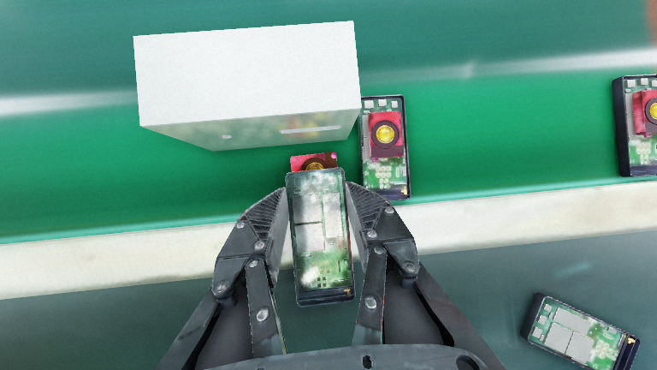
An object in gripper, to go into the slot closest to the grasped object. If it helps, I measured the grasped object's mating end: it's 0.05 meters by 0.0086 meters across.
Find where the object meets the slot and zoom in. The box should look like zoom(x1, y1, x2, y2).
zoom(220, 90, 460, 330)
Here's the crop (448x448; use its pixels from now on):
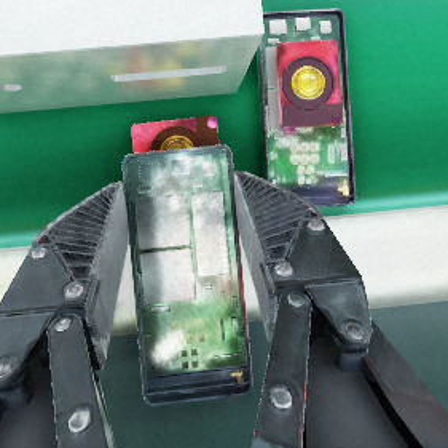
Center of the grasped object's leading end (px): (176, 149)
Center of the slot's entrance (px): (169, 74)
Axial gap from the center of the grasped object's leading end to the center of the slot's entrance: 33.8 mm
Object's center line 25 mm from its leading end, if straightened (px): (181, 204)
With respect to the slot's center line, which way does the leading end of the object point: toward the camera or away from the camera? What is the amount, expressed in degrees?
Toward, 1.0 deg
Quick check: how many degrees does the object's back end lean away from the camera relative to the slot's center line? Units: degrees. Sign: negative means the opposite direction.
1.0
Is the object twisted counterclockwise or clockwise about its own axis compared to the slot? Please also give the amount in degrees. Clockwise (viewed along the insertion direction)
Clockwise, 0.1 deg
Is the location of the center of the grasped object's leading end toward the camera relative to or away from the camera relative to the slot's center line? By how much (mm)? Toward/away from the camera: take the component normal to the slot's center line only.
Can't tell exactly from this view: probably between 2.0 mm toward and 8.0 mm away. A closer look or another angle would help.
